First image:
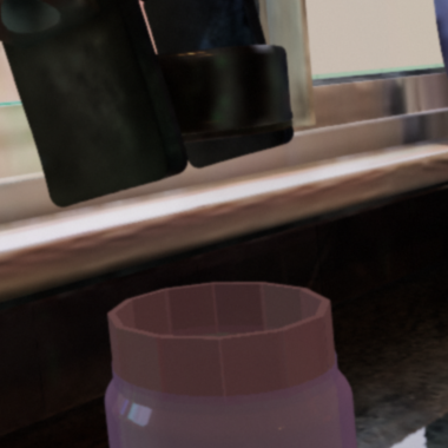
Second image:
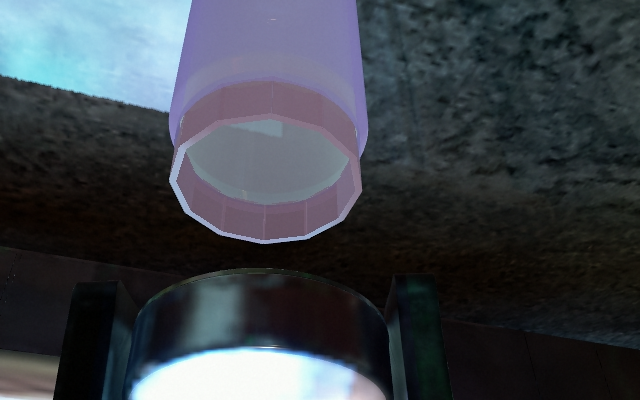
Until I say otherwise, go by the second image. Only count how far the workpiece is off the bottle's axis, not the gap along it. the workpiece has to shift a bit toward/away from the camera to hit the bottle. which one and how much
toward, 6.8 mm
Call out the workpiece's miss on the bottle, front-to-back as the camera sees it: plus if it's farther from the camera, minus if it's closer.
+6.8 mm
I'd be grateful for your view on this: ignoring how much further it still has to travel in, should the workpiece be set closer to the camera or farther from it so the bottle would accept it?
closer
